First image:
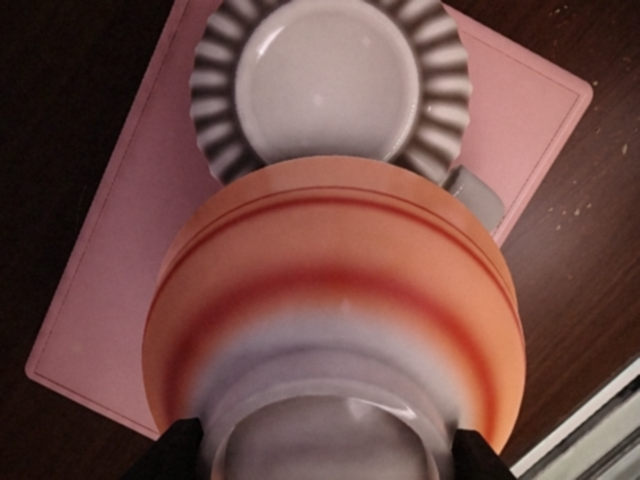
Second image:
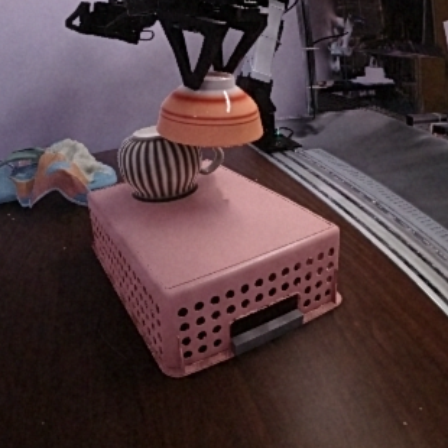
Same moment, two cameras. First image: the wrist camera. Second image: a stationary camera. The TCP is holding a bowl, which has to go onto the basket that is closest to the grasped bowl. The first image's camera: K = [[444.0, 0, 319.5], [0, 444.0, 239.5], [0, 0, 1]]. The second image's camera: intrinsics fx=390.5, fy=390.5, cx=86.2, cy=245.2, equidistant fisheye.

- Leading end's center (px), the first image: (331, 335)
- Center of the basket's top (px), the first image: (281, 246)
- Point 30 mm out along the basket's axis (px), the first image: (271, 260)
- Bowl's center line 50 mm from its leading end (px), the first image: (325, 455)
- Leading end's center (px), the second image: (209, 128)
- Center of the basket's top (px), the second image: (194, 204)
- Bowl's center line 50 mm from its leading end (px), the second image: (209, 83)
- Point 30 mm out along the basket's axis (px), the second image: (191, 179)
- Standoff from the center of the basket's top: 8.03 cm
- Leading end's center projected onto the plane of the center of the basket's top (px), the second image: (216, 197)
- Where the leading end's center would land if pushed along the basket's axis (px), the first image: (336, 271)
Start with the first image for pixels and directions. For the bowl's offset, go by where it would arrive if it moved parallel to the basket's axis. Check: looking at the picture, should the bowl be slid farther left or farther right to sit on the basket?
Farther left
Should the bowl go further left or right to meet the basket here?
left
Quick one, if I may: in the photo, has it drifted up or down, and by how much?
Down, 12.5 mm
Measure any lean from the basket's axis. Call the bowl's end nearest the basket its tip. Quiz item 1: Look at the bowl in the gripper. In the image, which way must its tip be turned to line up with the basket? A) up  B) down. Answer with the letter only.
B
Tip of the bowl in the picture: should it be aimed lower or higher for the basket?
lower
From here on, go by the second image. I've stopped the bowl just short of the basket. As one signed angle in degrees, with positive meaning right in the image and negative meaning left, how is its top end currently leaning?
6.5°
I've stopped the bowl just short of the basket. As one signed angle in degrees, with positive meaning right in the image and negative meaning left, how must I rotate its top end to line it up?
-6.5°
